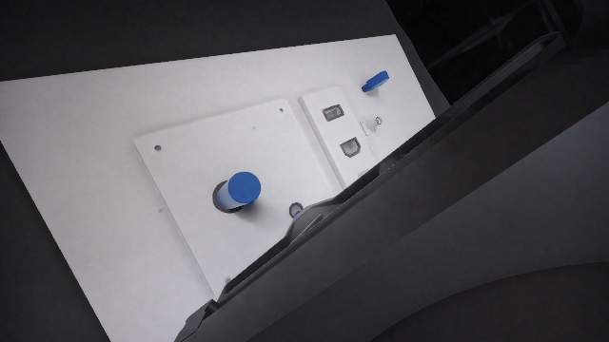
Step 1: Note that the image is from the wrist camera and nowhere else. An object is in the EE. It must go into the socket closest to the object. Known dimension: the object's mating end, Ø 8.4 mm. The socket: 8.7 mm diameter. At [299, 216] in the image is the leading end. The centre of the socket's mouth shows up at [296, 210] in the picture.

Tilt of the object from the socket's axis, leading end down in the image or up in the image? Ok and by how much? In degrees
Can't tell exactly from this view: probably between 32 degrees up and 16 degrees down. I'd look again from closer, or from another side.
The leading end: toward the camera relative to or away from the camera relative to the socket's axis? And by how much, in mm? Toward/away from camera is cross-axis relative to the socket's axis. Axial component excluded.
Toward, 1 mm
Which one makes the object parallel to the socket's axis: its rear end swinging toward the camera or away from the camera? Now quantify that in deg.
Hard to tell from this view: probably between 11 degrees toward and 36 degrees away. I'd look again from closer, or from another side.
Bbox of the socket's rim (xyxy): [291, 205, 301, 216]
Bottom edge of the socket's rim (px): [297, 216]
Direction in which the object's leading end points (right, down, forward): [-0.32, 0.03, 0.95]
